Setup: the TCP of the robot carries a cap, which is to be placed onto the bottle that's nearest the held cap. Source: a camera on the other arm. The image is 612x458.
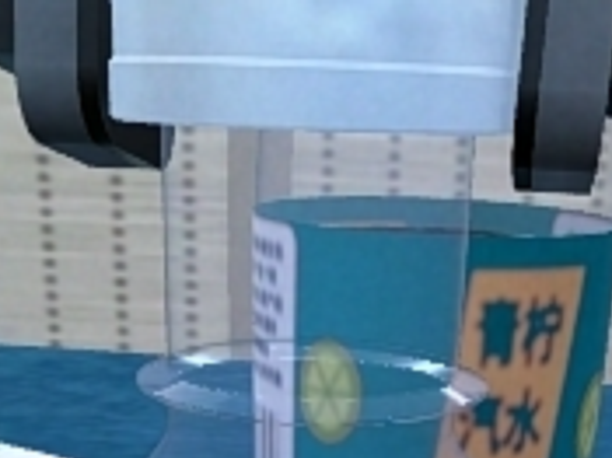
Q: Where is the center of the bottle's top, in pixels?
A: x=314, y=364
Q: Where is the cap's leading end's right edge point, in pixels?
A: x=521, y=132
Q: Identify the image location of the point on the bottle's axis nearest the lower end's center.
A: x=320, y=126
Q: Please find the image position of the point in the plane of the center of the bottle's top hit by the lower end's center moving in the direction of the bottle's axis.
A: x=312, y=358
